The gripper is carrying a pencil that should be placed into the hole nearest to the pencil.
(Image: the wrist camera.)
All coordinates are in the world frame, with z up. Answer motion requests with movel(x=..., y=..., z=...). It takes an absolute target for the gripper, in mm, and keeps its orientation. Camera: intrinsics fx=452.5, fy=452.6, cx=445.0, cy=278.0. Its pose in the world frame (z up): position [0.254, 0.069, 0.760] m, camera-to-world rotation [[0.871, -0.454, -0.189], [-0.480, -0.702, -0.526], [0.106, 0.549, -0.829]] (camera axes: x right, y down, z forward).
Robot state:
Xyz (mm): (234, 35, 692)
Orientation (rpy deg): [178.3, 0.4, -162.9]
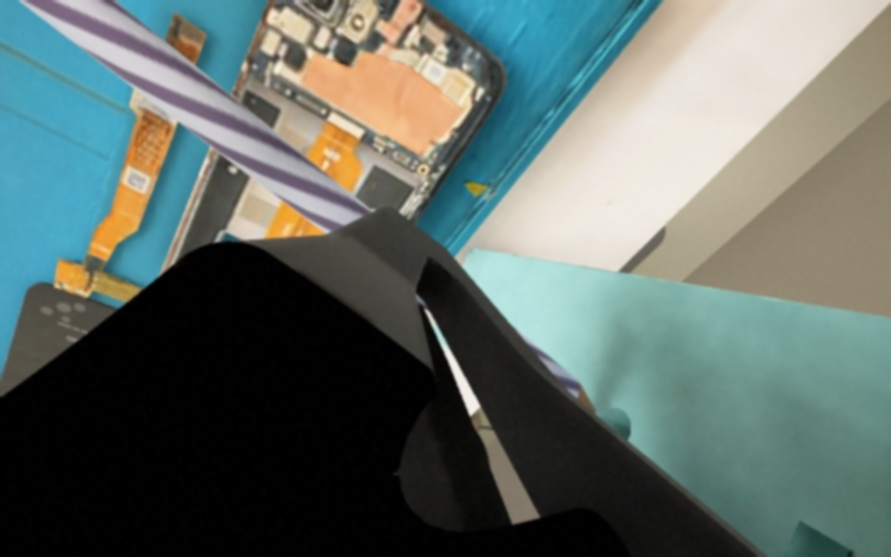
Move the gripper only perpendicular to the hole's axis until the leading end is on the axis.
movel(x=235, y=36, z=696)

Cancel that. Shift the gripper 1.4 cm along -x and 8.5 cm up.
movel(x=220, y=35, z=777)
